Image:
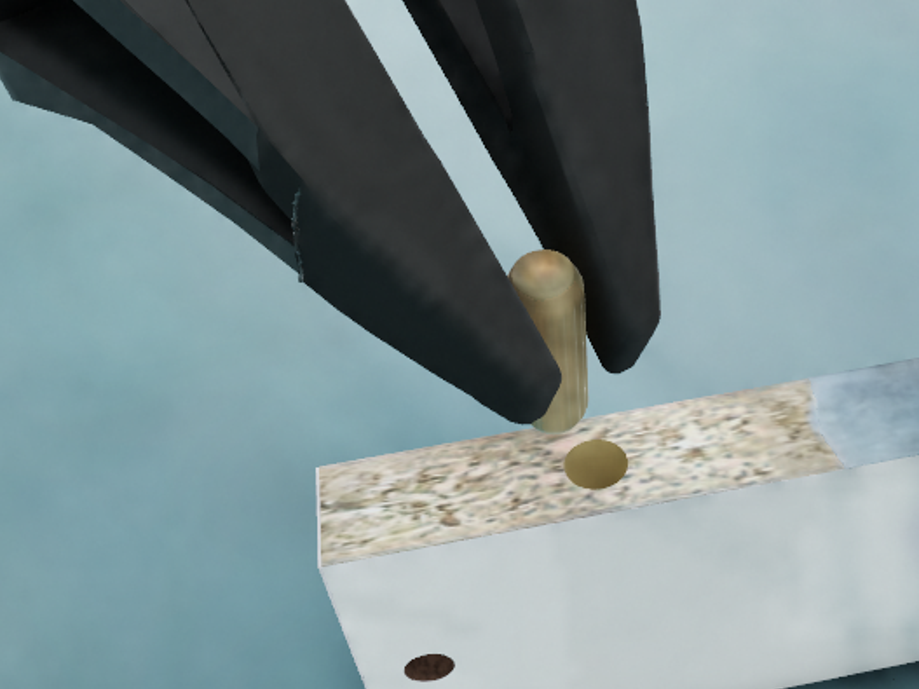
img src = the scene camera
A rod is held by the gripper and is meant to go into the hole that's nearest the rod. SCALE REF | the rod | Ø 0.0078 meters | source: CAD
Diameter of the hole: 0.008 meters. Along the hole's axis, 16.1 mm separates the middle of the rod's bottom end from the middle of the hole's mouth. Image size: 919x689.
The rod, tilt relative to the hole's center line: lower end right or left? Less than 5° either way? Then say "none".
none
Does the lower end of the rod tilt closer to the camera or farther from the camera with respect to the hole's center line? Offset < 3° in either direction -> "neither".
Farther
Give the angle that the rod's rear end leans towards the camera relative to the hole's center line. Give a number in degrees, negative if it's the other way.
10
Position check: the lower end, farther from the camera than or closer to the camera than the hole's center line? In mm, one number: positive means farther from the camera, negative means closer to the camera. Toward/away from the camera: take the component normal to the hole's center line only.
-5.0
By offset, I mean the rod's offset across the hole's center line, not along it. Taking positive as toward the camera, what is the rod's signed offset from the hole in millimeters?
+5.0 mm
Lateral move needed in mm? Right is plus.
4.4 mm
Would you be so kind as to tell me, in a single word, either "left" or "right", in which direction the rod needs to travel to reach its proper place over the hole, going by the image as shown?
right
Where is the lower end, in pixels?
[554, 411]
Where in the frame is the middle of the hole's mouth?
[595, 464]
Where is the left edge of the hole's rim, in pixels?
[563, 467]
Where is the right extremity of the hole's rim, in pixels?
[628, 461]
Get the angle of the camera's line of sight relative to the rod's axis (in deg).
32
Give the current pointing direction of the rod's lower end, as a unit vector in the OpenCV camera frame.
[0.03, 0.59, 0.81]
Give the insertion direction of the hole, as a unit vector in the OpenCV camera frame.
[0.05, 0.71, 0.70]
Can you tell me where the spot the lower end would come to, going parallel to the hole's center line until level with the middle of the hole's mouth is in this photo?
[563, 499]
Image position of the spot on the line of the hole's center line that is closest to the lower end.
[590, 376]
